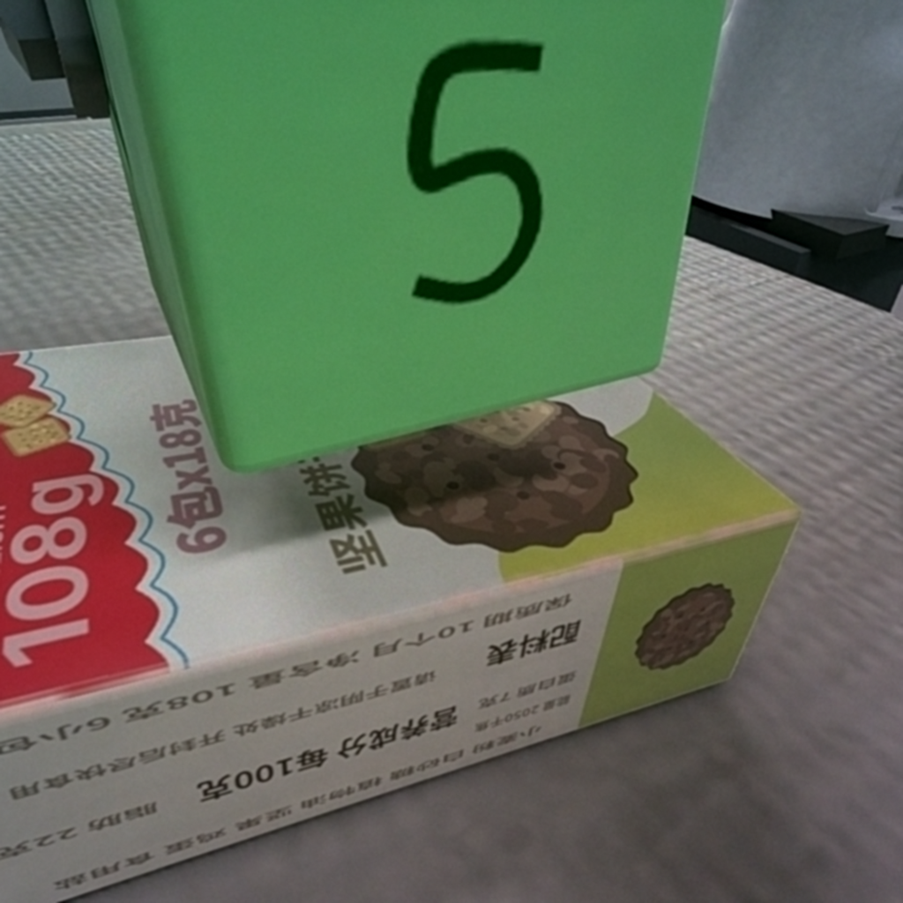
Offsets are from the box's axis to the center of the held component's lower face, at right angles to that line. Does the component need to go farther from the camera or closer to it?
Farther from the camera, by 3 mm.

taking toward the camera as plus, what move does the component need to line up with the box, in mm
-3 mm

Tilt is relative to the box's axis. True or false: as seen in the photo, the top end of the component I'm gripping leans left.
True

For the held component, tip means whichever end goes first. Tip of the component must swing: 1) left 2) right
1

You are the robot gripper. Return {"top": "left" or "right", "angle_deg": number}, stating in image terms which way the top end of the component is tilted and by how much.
{"top": "left", "angle_deg": 5}

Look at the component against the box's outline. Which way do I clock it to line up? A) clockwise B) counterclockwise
A

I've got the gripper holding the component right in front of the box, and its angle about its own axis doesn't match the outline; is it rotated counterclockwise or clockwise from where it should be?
It's rotated 2° counterclockwise from where it should be.

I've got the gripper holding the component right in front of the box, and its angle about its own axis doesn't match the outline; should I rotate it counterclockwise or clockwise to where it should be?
Rotate it 2° clockwise.

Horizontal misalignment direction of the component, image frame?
right
